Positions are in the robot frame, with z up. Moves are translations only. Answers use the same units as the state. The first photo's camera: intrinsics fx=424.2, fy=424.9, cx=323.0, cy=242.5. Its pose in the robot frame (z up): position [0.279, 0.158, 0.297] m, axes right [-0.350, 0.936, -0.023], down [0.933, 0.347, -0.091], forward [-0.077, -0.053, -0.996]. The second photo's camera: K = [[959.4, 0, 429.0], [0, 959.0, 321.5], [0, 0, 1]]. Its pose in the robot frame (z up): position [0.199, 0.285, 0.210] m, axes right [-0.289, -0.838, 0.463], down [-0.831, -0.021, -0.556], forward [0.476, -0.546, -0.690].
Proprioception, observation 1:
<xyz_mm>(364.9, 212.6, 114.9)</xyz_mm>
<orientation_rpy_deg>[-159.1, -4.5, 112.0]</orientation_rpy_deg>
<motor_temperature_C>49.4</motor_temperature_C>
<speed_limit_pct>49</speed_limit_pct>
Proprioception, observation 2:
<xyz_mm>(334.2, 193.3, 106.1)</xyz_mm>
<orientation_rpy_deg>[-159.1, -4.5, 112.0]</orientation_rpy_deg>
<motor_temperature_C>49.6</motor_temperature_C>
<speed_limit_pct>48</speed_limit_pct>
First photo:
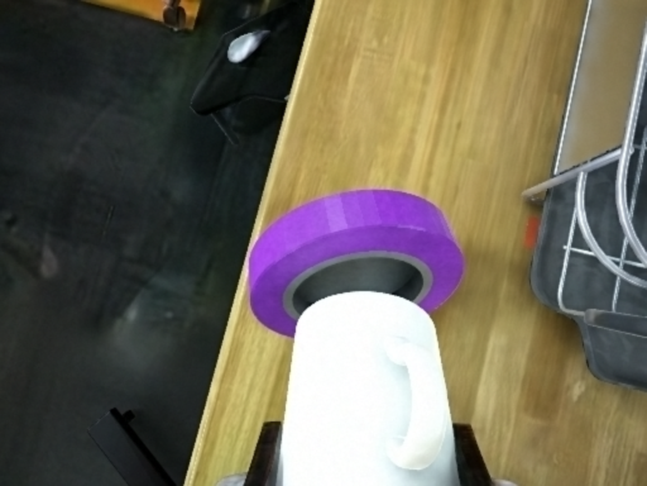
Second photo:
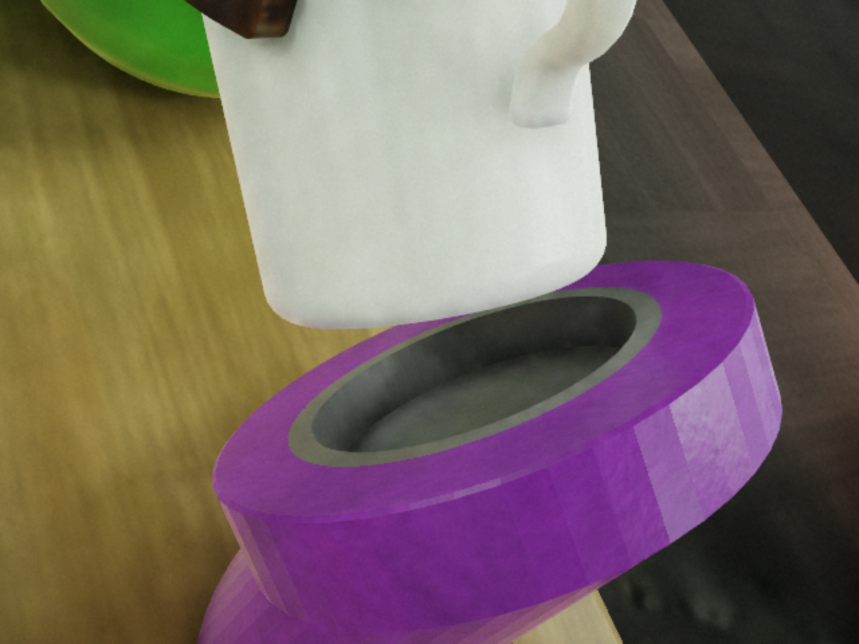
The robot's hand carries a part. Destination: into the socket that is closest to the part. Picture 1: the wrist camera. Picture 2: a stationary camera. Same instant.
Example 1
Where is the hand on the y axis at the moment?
193.3 mm
